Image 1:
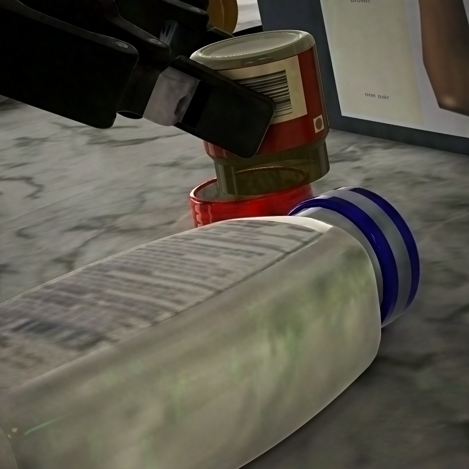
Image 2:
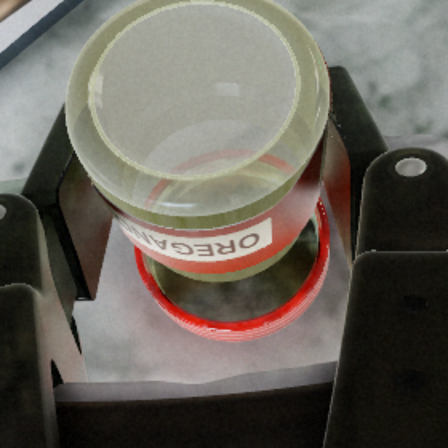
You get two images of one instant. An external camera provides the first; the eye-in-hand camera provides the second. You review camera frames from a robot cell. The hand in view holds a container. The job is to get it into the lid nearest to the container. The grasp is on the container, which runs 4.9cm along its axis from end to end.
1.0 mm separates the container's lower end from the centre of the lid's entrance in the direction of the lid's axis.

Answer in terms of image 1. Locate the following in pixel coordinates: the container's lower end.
[273, 177]
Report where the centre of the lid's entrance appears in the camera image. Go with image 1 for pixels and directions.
[249, 183]
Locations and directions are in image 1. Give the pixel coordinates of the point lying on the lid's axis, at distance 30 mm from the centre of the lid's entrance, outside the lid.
[234, 102]
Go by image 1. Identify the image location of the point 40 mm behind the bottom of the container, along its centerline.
[253, 67]
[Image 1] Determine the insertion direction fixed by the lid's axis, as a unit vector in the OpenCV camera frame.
[0.17, 0.94, 0.28]
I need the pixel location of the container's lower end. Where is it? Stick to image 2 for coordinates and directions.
[219, 196]
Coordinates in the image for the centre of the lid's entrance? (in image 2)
[230, 234]
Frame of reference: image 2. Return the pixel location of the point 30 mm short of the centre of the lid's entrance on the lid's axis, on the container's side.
[213, 180]
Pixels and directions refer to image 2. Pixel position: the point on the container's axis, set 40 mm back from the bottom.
[198, 107]
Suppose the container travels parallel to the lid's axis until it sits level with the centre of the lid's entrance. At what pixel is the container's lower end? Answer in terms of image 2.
[220, 198]
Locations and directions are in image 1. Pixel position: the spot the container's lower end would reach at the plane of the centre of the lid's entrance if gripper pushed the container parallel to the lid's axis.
[274, 179]
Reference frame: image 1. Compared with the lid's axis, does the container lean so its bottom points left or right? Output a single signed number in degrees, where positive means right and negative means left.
1
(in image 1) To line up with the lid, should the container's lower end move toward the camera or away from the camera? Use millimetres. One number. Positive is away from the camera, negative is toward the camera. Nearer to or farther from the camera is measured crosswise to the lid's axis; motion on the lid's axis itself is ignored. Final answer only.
0.8
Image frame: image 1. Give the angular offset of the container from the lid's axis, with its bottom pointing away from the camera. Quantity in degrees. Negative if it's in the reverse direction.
1
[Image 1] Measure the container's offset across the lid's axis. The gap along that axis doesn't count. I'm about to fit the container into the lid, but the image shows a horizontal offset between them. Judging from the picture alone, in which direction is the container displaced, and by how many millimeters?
Right, 9.1 mm.
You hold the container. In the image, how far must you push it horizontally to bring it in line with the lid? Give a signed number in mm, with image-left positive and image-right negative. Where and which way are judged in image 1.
+9.1 mm
